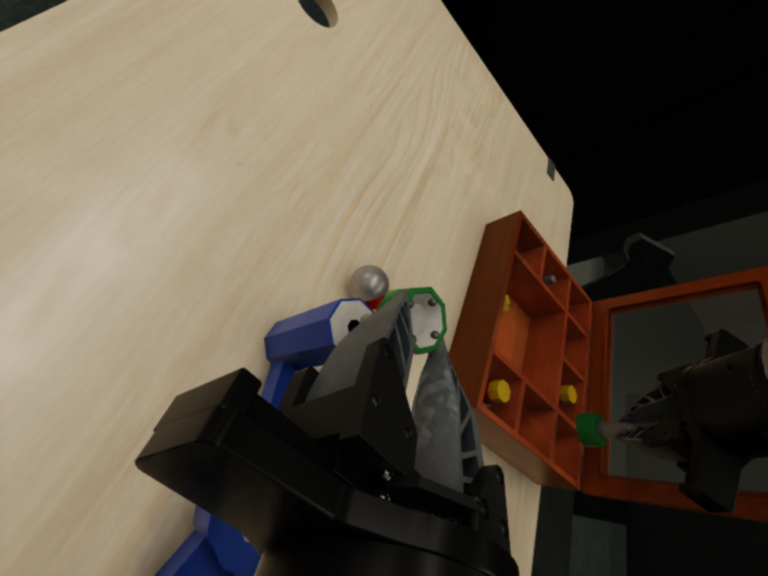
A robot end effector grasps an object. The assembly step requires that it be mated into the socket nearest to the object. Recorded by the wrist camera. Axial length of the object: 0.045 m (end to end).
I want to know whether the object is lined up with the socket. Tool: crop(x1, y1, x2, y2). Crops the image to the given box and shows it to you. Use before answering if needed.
crop(300, 270, 400, 370)
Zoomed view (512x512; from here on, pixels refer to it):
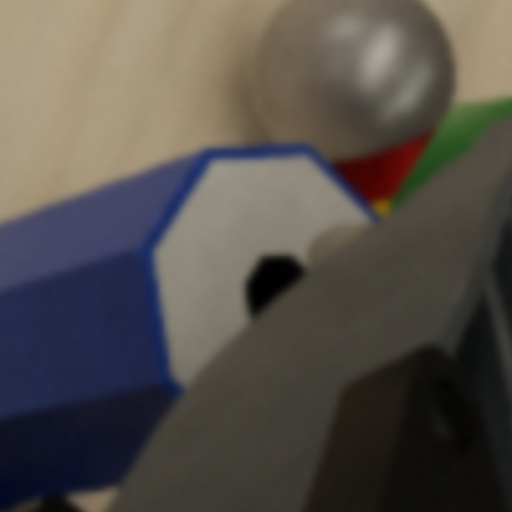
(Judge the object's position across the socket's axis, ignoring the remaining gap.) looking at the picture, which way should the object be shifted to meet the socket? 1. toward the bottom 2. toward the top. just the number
1
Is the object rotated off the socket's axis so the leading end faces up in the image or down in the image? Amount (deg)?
Hard to tell from this view: probably between 14° up and 16° down. I'd look again from closer, or from another side.
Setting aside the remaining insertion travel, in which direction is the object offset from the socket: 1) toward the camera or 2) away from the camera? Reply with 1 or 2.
1
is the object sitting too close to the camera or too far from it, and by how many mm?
too close to the camera, 6.0 mm
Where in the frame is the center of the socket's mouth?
(283, 300)
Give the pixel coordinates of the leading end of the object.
(325, 259)
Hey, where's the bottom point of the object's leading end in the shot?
(330, 289)
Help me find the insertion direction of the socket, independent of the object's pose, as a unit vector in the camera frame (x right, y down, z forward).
[-0.65, 0.23, 0.73]
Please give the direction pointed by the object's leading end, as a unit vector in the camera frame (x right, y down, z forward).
[-0.67, 0.07, 0.74]
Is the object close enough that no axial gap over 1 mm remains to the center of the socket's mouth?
No
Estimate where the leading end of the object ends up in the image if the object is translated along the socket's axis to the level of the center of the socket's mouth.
(235, 283)
